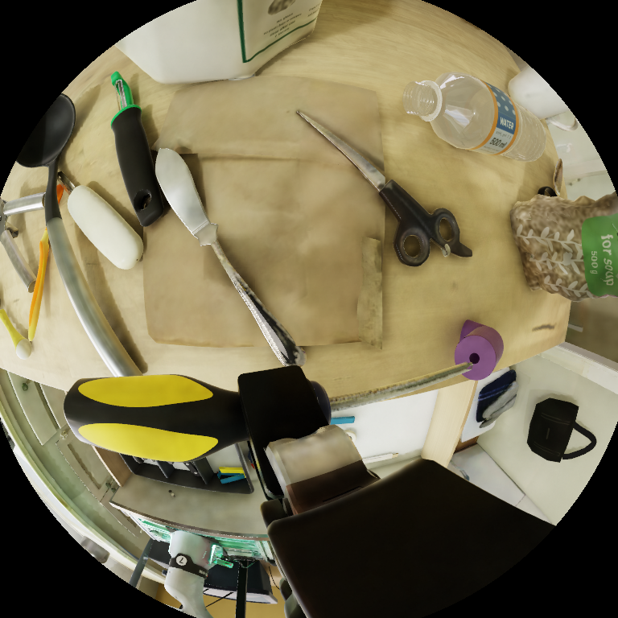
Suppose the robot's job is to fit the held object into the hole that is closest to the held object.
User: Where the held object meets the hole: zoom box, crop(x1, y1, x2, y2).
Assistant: crop(440, 320, 540, 420)
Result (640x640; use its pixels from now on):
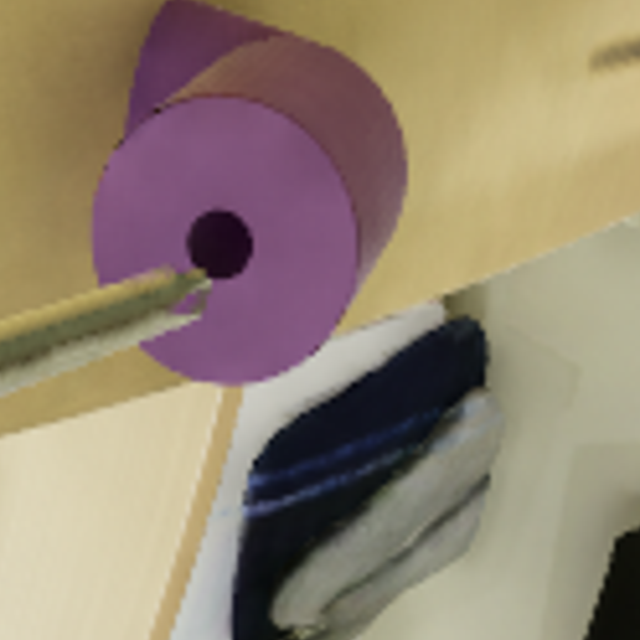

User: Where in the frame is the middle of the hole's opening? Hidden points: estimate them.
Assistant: [219, 245]

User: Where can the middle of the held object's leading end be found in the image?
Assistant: [203, 283]

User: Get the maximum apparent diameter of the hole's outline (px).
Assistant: 71 px

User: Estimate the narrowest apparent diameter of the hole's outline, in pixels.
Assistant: 64 px

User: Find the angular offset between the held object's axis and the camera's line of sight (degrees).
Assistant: 31.3 deg

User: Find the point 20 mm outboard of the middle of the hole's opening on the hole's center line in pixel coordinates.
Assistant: [160, 308]

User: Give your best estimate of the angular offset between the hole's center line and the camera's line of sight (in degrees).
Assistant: 25.9 deg

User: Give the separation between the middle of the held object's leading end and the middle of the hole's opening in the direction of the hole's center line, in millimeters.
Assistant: 19.5 mm

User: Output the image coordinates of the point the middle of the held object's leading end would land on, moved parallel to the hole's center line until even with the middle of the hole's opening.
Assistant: [257, 223]

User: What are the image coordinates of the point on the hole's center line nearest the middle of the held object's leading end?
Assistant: [162, 306]

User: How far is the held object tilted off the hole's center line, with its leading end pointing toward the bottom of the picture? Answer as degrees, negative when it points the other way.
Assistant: 4.6

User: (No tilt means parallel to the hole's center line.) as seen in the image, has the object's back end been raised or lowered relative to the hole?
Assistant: it's been raised.

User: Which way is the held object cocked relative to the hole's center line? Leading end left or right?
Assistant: right

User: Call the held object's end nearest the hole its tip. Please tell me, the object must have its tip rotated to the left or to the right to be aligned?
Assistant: To the left.

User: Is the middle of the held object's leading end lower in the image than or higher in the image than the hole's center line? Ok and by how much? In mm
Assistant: higher, 4.0 mm

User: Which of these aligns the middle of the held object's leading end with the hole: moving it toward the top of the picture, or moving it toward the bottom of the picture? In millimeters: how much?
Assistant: down, 4.0 mm

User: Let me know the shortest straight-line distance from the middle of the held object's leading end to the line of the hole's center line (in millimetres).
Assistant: 5.4 mm
